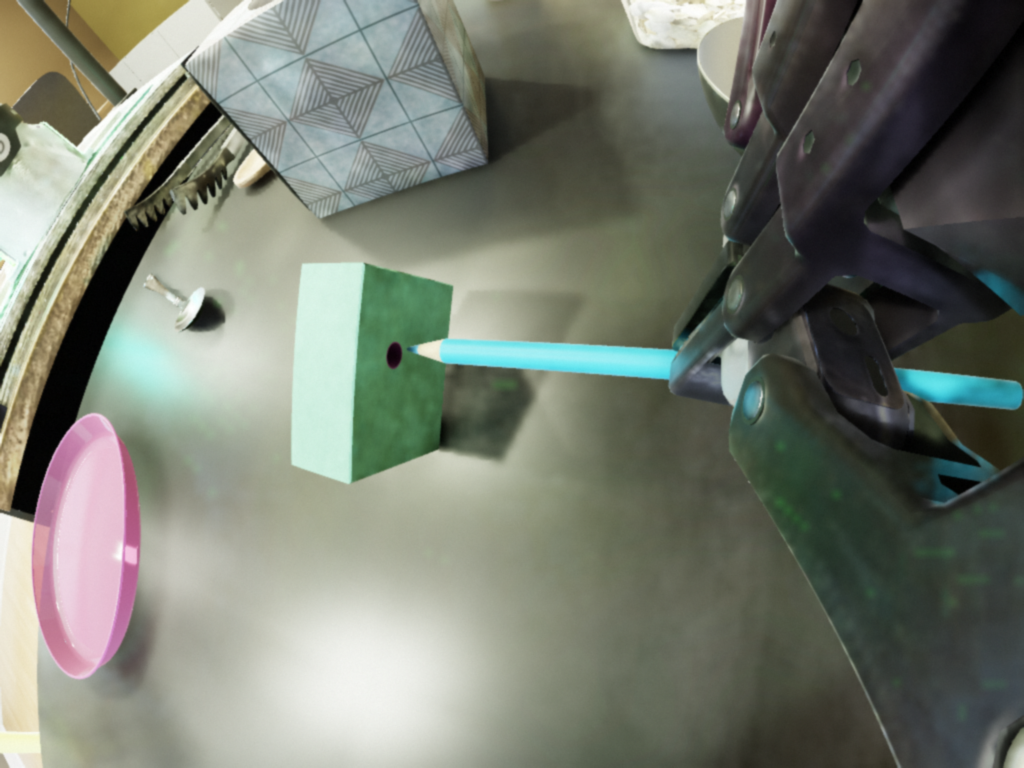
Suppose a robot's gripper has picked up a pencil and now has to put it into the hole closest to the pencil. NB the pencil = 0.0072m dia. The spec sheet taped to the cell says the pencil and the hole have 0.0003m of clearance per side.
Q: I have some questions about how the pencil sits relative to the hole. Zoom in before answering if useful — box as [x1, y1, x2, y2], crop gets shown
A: [380, 300, 500, 420]
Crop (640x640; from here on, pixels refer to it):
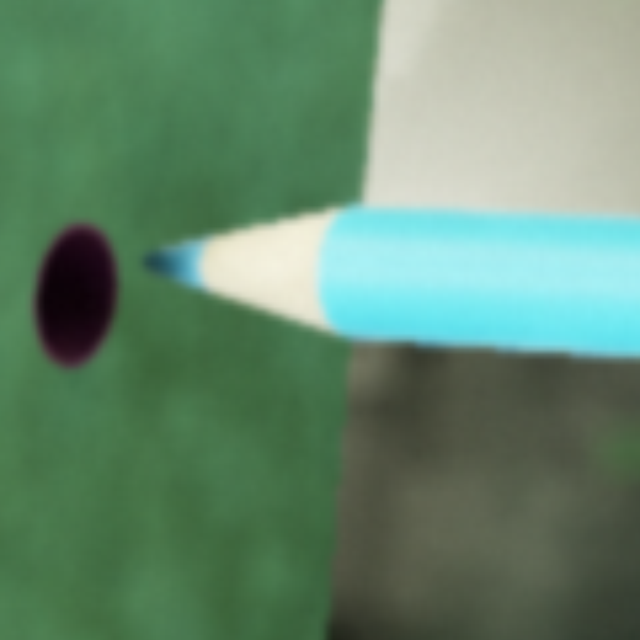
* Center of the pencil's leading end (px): (145, 261)
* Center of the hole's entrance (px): (76, 295)
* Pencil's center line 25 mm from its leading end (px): (520, 280)
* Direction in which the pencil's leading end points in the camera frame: [-0.90, -0.08, 0.42]
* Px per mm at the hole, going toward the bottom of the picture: 17.1
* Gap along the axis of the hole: 4.1 mm
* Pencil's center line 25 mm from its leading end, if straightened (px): (535, 308)
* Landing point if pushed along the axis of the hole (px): (86, 254)
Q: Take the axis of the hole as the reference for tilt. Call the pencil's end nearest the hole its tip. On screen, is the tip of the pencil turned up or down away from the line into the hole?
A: down
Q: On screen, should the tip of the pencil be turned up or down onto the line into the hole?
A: up
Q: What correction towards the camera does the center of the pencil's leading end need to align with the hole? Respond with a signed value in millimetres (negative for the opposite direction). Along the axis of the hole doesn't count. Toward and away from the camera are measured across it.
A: 0.5
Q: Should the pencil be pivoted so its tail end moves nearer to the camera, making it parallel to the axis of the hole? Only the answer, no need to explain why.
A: No
